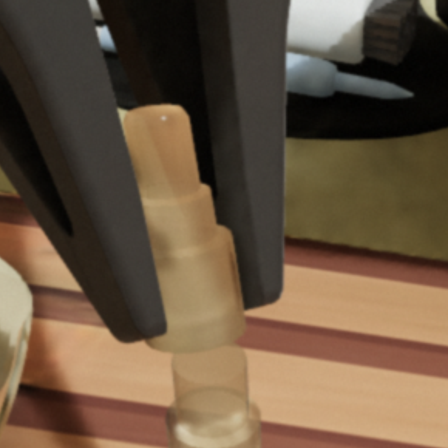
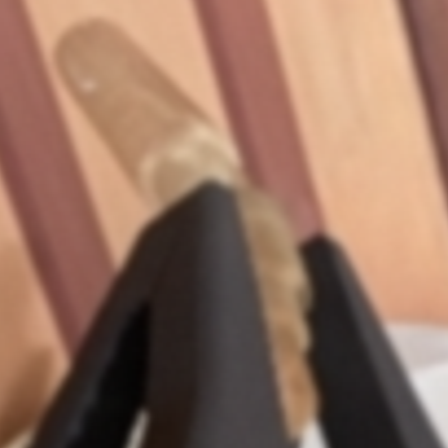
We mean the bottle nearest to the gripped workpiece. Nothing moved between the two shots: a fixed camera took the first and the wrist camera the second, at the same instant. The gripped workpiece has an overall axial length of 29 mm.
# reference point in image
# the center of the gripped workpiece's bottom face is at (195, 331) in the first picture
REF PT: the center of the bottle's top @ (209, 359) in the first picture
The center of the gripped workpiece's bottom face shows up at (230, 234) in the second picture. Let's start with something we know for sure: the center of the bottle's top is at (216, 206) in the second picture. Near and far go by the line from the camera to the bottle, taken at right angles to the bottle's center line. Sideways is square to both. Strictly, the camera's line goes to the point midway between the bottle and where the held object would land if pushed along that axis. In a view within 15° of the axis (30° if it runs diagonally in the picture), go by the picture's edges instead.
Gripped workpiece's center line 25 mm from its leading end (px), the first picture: (160, 144)
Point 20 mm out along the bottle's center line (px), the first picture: (201, 235)
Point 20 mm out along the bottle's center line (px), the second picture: (274, 279)
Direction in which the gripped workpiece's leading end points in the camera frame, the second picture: [-0.24, -0.43, 0.87]
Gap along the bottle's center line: 4 mm
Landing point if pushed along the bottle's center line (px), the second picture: (218, 219)
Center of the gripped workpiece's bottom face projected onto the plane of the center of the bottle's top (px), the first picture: (197, 357)

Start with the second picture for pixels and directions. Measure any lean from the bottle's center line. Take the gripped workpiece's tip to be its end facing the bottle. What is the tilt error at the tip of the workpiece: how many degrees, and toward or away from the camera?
6° toward the camera

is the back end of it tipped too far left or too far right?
left

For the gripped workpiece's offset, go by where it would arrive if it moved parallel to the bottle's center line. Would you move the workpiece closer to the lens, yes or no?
Yes
